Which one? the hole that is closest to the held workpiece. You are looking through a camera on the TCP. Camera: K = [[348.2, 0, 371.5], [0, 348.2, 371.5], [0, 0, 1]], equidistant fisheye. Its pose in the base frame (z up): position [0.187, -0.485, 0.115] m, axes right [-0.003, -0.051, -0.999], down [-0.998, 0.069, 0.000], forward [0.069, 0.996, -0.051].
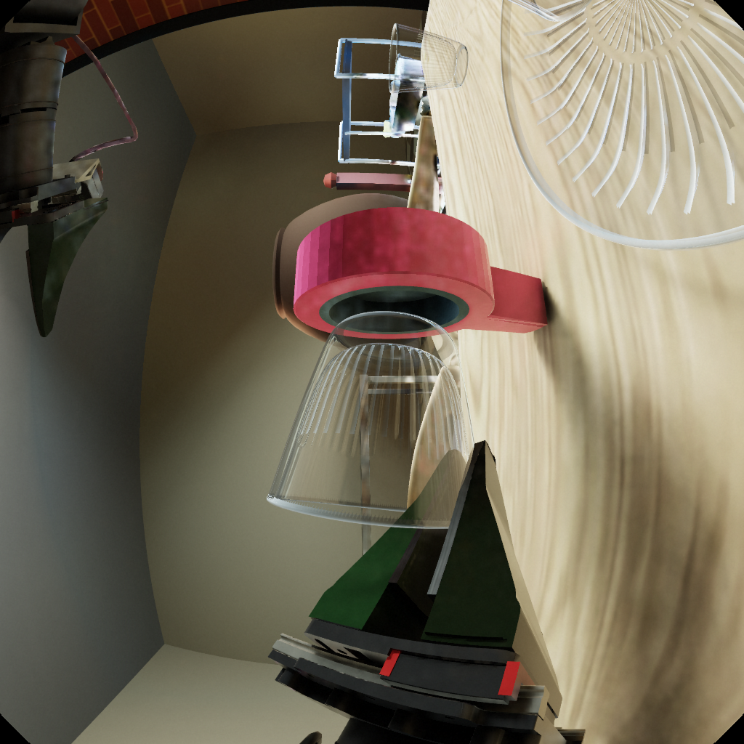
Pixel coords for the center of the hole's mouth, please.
[394, 314]
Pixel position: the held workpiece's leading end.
[392, 339]
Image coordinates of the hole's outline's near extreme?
[393, 290]
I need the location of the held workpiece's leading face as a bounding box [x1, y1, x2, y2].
[333, 309, 453, 361]
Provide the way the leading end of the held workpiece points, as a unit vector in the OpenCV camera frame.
[0.11, -0.94, 0.33]
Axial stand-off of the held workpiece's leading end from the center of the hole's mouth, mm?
16 mm
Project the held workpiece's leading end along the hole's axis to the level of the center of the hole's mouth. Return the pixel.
[392, 306]
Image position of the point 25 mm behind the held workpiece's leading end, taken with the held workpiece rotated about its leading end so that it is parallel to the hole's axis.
[393, 393]
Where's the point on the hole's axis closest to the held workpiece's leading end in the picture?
[395, 346]
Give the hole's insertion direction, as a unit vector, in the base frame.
[1.00, 0.08, 0.00]
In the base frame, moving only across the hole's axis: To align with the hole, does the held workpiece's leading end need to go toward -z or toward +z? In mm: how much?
-z, 2 mm
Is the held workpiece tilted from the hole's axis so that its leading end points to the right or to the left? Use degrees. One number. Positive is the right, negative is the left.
6
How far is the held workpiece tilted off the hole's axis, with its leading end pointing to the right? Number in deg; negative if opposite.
6
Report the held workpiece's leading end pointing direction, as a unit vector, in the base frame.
[0.96, 0.26, -0.12]
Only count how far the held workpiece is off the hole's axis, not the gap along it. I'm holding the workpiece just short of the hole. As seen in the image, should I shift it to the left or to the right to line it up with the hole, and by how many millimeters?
To the right, 1 mm
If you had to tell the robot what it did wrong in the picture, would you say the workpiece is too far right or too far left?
I'd say it's too far left.
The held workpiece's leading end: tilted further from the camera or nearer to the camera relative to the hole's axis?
Further
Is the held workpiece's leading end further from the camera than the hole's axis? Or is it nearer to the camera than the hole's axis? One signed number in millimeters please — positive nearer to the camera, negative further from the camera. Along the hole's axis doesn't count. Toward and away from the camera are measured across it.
13
